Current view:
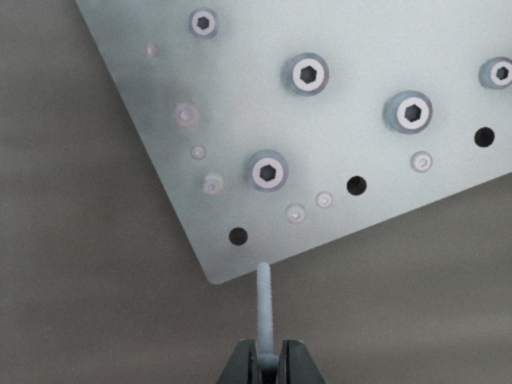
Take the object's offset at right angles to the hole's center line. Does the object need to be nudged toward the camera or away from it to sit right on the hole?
Away from it

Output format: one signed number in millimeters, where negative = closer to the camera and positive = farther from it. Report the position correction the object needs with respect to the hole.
1

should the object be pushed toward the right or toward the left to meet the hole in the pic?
toward the left

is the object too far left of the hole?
no

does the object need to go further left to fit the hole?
yes

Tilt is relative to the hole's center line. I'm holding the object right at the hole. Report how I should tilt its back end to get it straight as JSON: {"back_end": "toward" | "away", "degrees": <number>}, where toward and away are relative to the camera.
{"back_end": "toward", "degrees": 13}
